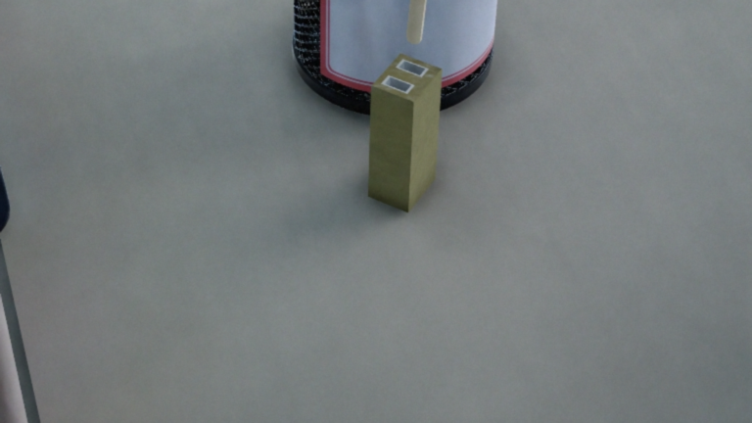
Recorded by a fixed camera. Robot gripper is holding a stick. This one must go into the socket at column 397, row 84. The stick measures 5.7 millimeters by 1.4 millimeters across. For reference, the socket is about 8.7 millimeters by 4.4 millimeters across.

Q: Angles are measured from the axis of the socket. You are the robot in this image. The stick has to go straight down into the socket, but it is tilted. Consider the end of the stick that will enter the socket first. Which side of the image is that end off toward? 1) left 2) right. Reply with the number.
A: 1
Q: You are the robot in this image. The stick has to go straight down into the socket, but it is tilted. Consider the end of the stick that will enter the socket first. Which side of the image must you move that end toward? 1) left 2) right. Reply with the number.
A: 2
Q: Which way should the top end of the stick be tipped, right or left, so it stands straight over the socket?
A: It should be tipped left.
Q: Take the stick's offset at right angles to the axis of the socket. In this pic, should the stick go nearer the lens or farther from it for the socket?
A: Nearer
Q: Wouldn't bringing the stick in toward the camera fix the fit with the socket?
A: Yes
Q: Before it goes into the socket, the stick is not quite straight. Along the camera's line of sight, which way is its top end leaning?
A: Away from the camera
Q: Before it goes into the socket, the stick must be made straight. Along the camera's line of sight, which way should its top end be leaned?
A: Toward the camera
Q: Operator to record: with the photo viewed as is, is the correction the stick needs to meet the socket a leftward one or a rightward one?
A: Leftward
